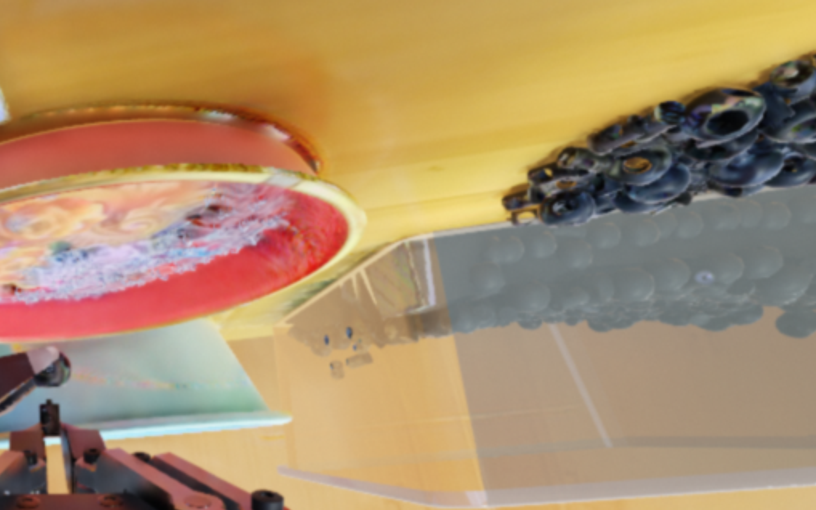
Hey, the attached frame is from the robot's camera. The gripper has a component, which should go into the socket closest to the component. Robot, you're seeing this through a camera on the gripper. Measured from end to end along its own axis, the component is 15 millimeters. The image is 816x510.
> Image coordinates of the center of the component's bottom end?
[48, 399]
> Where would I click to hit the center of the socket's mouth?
[52, 386]
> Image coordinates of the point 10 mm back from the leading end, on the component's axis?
[50, 424]
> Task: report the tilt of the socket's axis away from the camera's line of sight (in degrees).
84.0
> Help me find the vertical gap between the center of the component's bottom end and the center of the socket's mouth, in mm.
6.2
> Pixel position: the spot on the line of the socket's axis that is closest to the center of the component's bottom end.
[53, 400]
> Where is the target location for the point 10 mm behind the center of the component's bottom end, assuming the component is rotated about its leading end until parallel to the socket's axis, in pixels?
[51, 424]
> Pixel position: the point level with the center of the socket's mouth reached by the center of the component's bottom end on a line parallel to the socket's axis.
[47, 384]
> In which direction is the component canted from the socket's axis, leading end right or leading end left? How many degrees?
3.3° right
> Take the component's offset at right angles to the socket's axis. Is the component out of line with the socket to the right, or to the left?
left
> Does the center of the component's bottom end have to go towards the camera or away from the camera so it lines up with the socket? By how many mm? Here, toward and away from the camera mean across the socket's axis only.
Unclear from this view: somewhere between 1.0 mm away and 28.0 mm away. I'd look again from closer, or from another side.
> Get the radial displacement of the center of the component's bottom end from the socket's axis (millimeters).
7.1
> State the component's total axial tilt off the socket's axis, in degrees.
4.5
